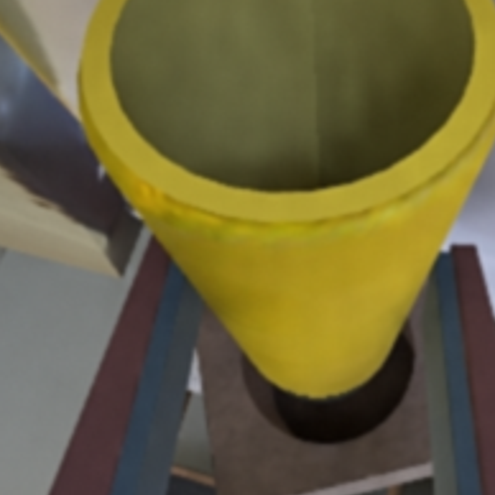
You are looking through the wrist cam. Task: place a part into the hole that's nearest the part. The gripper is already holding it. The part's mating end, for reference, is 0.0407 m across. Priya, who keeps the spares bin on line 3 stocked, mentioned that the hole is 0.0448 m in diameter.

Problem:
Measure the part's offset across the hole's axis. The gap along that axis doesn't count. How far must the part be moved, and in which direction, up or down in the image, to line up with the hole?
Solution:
2.3 mm down
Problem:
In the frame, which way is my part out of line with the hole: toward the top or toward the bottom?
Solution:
top
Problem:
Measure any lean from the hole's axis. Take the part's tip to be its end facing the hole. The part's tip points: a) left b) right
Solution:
a
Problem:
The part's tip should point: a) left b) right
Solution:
b
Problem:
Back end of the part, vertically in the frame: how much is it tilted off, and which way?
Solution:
6°, up
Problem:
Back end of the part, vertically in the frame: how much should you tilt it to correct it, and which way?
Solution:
6°, down
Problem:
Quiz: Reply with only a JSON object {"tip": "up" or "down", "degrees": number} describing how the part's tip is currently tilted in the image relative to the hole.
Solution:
{"tip": "down", "degrees": 6}
